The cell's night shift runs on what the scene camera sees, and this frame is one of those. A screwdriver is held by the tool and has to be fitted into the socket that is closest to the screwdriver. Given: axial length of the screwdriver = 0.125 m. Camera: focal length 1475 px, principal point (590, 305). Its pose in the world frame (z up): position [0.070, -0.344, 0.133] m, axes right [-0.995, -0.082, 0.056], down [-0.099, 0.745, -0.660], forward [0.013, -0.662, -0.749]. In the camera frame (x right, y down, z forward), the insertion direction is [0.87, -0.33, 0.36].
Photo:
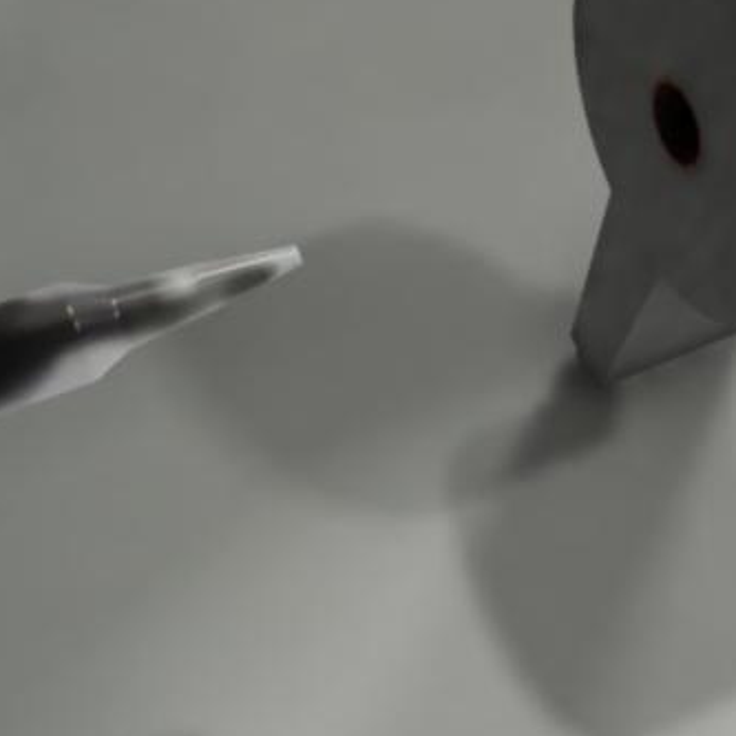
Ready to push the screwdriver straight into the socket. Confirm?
Not yet. Tilt the screwdriver's back end 3.1° toward the viewer, pivoting on its leading end. Then slide it straight in.
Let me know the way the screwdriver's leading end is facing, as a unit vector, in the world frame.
[-0.85, -0.53, 0.05]
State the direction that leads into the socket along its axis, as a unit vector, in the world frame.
[-0.83, -0.55, 0.00]
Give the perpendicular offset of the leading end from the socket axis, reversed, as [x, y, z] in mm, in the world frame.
[0.2, -0.3, -0.1]
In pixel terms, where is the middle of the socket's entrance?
(676, 124)
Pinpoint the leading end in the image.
(298, 254)
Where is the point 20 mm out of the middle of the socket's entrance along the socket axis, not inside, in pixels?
(469, 194)
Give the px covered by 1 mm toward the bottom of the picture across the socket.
11.5
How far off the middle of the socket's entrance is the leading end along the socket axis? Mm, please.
35.0 mm
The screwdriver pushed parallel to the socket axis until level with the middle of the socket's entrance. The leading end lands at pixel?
(678, 126)
